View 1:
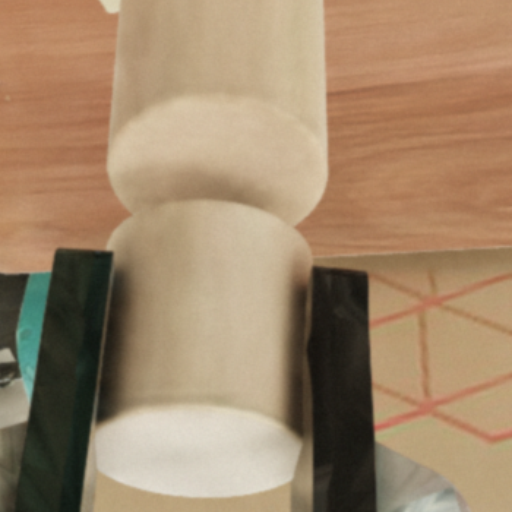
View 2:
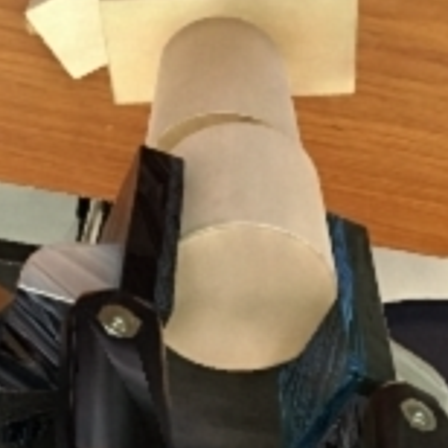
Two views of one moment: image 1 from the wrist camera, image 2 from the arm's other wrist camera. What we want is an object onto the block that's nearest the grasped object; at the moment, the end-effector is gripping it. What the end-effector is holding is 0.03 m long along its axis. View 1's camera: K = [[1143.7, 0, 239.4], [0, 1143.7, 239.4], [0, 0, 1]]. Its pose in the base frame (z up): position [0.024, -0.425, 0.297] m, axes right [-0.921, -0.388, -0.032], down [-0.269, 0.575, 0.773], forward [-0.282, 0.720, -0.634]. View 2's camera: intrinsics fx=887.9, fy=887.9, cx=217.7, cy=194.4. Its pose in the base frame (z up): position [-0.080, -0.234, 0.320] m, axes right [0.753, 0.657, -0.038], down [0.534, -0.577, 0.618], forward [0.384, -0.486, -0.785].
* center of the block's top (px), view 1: (217, 176)
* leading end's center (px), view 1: (209, 256)
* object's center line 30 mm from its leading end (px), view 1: (196, 457)
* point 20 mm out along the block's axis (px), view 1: (210, 290)
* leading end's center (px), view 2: (237, 192)
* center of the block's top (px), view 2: (223, 183)
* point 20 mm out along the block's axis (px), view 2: (220, 254)
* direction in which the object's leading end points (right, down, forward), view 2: [0.00, -0.55, 0.84]
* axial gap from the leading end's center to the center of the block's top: 0.0097 m
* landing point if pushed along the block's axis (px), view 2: (238, 159)
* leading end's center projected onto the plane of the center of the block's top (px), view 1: (212, 204)
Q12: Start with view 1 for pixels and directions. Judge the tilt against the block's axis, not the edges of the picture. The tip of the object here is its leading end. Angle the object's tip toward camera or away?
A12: away
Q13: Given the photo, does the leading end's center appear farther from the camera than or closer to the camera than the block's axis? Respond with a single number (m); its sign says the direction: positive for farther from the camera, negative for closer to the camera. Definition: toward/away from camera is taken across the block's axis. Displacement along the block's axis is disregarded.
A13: 0.0061
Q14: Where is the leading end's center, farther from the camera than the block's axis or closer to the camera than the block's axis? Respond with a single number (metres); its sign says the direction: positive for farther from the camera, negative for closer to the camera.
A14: 0.0061
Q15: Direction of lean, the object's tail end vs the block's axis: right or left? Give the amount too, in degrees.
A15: 0 deg
